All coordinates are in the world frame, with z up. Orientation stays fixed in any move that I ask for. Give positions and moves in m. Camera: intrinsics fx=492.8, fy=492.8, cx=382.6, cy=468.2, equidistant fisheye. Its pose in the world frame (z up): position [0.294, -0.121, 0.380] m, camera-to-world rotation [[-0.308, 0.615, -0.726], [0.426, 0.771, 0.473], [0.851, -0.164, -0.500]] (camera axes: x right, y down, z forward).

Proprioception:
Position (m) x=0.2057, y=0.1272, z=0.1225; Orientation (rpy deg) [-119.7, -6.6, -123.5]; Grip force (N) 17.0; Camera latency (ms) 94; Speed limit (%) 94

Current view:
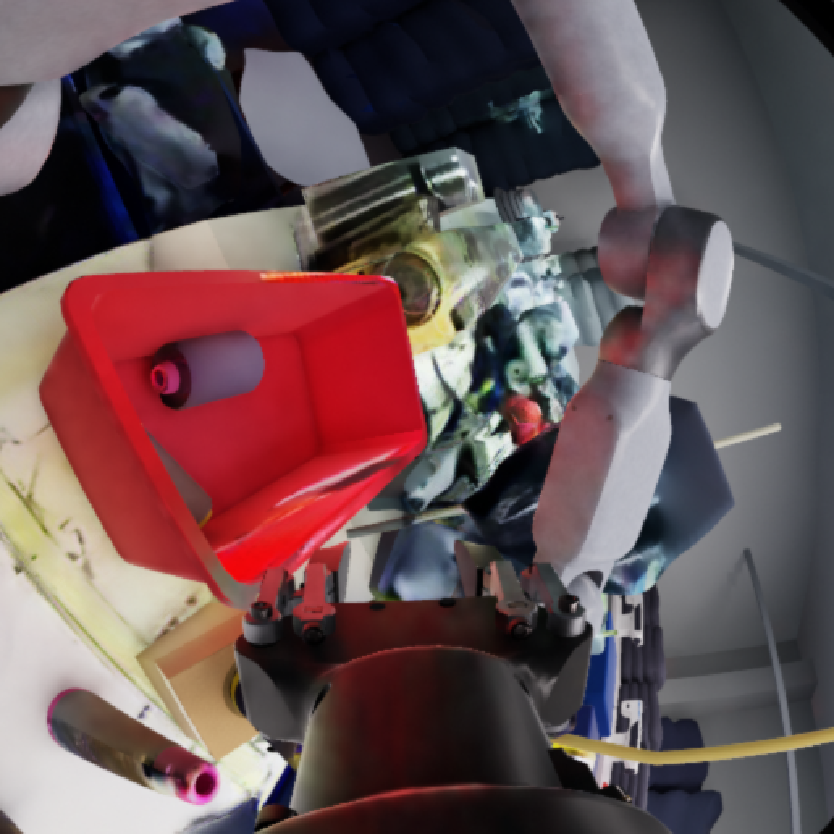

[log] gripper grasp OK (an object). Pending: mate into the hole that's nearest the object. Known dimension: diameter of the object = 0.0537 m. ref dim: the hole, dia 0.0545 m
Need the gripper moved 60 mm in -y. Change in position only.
x=0.0000, y=-0.0600, z=0.0000
